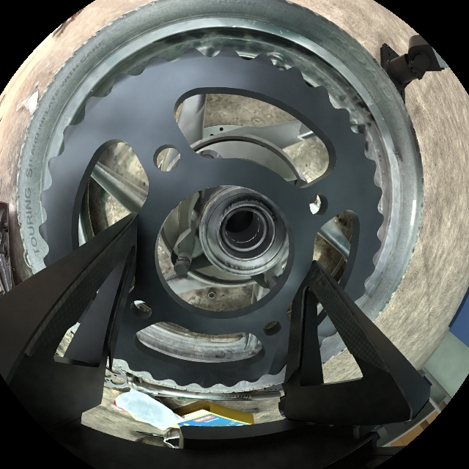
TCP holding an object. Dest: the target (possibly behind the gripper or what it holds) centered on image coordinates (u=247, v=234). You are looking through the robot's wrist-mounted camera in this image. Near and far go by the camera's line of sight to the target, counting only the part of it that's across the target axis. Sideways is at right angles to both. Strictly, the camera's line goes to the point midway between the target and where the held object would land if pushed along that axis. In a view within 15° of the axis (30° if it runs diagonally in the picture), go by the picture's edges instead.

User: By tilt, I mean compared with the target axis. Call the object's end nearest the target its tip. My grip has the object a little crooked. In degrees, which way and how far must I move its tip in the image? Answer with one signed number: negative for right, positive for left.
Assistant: -5°
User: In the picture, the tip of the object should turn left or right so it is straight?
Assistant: right
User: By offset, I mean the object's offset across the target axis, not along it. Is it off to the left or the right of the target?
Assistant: left
